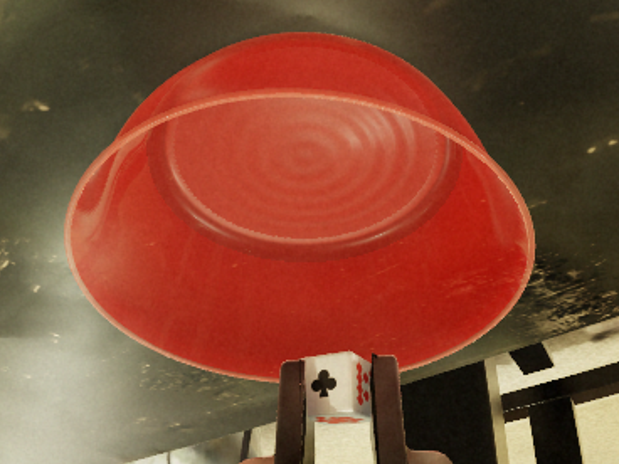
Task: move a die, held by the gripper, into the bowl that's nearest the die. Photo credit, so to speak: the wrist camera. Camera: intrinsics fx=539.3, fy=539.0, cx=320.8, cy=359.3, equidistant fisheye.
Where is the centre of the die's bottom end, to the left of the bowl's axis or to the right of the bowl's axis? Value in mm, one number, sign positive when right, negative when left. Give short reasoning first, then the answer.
Leading end at x=337, y=361, bowl at x=297, y=287
Gap along the axis ≈ 13.1 mm
Pushed straight in, it lands at x=337, y=319
Its miss has a component of 40.5 px right
Scale that way ≈ 3.78 px/mm
Offset = 40.5 / 3.78 = 10.7 mm
=> 10.7
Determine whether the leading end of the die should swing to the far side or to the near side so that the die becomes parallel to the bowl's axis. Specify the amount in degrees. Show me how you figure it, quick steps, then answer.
If it were straight, the die would be seen about 63° from end-on
It's seen about 74° from end-on
Its back end leans 74 - 63 = 11° to the far side, so its leading end points to the near side
=> Far side, 11 degrees
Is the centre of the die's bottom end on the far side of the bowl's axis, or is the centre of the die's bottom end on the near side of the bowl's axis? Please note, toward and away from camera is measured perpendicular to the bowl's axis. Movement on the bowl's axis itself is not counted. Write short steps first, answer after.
Leading end at x=337, y=361, bowl at x=297, y=287
Gap along the axis ≈ 13.1 mm
Pushed straight in, it lands at x=337, y=319
Its miss has a component of 31.3 px to the far side
Scale that way ≈ 2.04 px/mm
Offset = 31.3 / 2.04 = 15.3 mm
=> Far side
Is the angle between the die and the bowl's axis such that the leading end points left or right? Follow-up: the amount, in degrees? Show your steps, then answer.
Leading end at x=337, y=361
10 mm back along its center line: x=338, y=398
If it were straight, that would be at x=338, y=396
The difference has a component of 0.3 px right
At about 3.86 px/mm, that's 0.3 / 3.86 = 0.1 mm
Its back end leans asin(0.1 / 10) = 1° that way, so its leading end points left
=> Left, 1 degree
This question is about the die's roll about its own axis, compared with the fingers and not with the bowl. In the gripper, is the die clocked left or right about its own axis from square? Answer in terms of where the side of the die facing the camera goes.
Left
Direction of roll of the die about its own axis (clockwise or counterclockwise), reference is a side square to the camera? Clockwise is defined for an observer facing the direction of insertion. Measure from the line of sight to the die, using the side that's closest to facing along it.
Counterclockwise
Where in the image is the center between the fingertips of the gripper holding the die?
x=339, y=376
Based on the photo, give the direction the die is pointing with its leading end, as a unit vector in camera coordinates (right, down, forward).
[0.00, -0.96, 0.28]
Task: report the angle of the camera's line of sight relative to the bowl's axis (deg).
56 degrees
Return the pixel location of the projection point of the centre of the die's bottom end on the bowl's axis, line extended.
x=295, y=332
